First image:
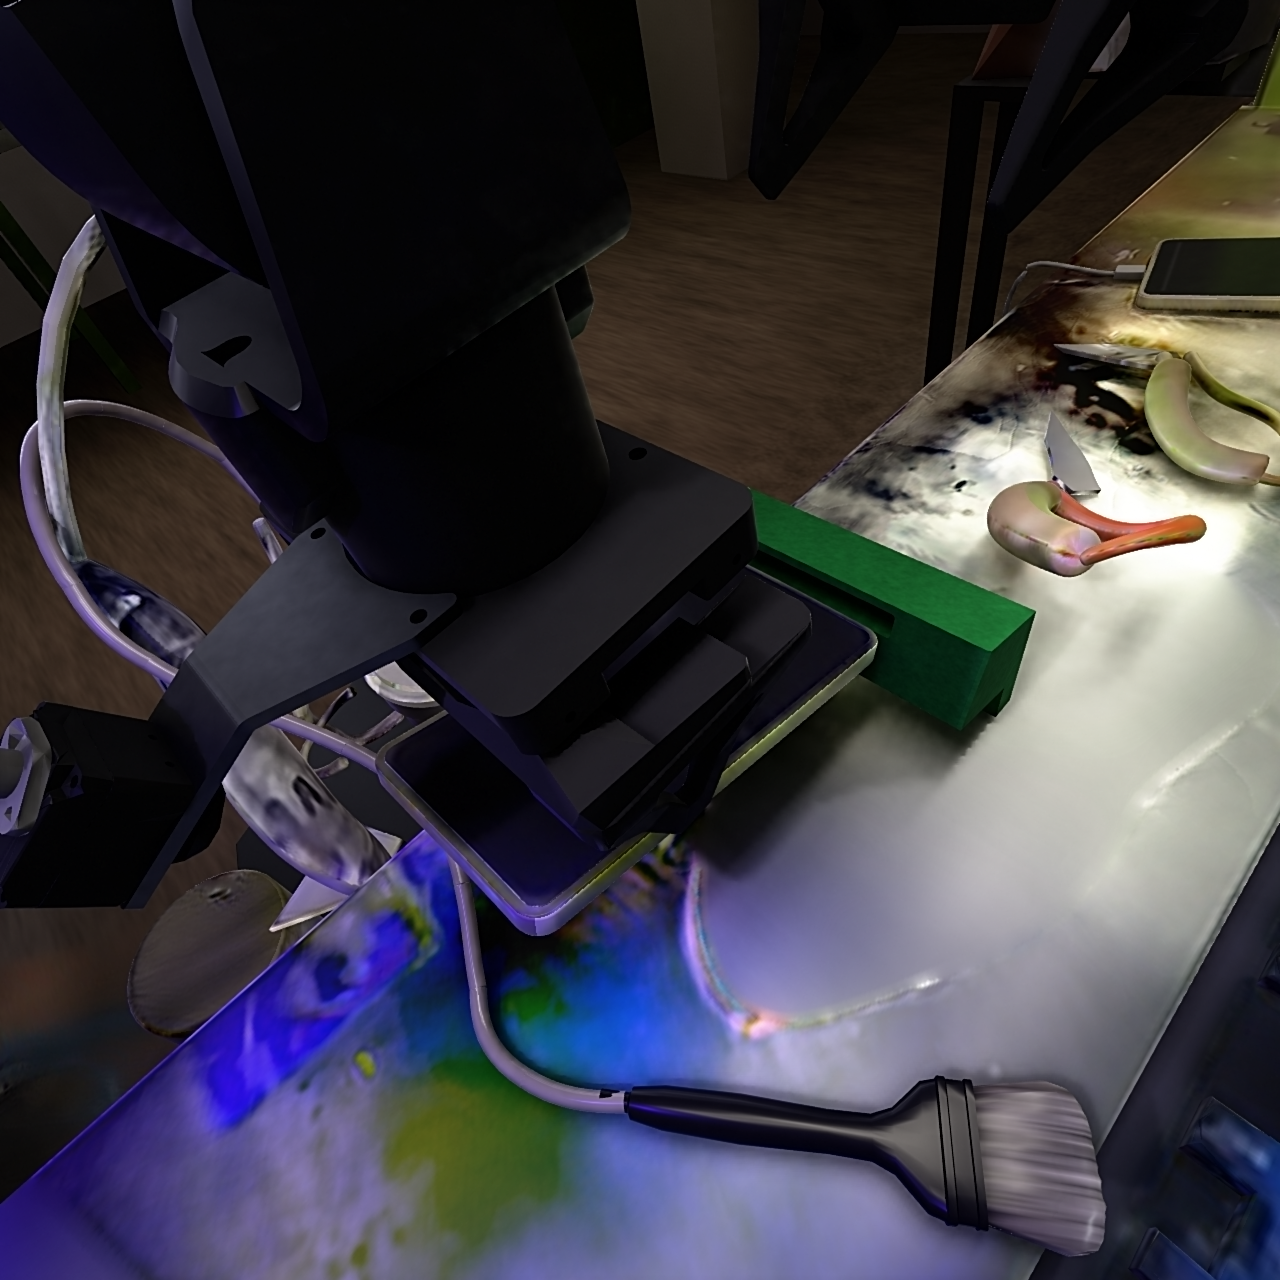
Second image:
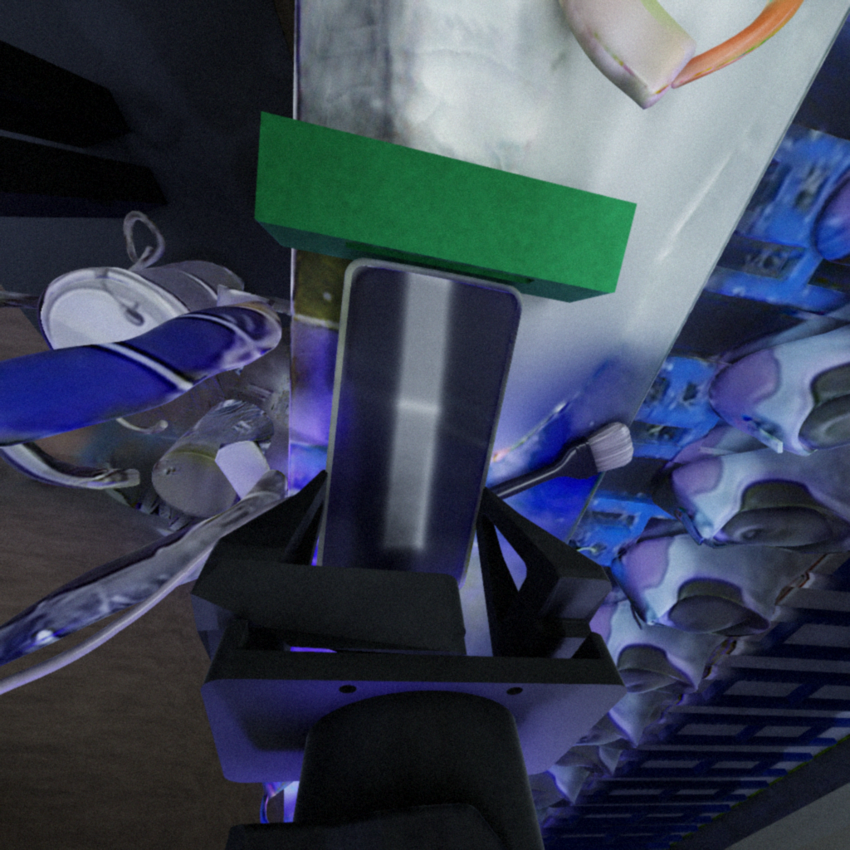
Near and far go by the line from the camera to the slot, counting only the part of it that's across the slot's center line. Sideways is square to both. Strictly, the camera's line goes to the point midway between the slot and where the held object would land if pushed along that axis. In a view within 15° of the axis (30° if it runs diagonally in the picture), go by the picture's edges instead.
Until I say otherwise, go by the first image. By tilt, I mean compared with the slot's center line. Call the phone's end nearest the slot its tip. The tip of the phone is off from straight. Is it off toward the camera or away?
toward

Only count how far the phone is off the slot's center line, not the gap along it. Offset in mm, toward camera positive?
-4.6 mm

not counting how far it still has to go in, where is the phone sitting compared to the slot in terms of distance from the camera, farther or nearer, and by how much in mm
farther, 4.6 mm

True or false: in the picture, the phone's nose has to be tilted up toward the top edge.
False

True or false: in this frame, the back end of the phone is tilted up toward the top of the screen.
False

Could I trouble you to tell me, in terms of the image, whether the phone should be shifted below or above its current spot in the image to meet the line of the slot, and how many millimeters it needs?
Above, 4.3 mm
